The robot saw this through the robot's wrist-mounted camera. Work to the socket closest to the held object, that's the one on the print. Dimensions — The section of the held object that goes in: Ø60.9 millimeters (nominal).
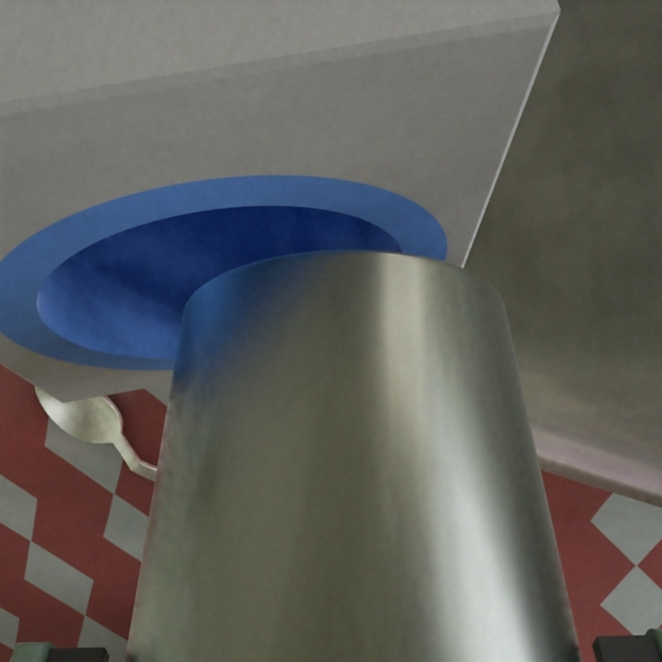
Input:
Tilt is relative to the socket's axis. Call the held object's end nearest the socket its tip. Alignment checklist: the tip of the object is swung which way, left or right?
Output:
right
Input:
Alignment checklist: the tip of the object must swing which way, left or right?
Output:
left
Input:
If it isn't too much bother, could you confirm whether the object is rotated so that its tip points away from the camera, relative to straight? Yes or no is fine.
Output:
Yes
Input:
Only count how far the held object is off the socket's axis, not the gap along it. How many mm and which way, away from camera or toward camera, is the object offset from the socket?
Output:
1.0 mm toward the camera.
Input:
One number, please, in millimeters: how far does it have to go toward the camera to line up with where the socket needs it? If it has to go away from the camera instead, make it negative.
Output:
-1.0 mm
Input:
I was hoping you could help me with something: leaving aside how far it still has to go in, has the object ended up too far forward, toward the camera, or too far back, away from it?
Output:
forward
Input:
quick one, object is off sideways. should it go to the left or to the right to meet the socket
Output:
to the left
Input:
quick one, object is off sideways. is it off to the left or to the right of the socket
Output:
to the right
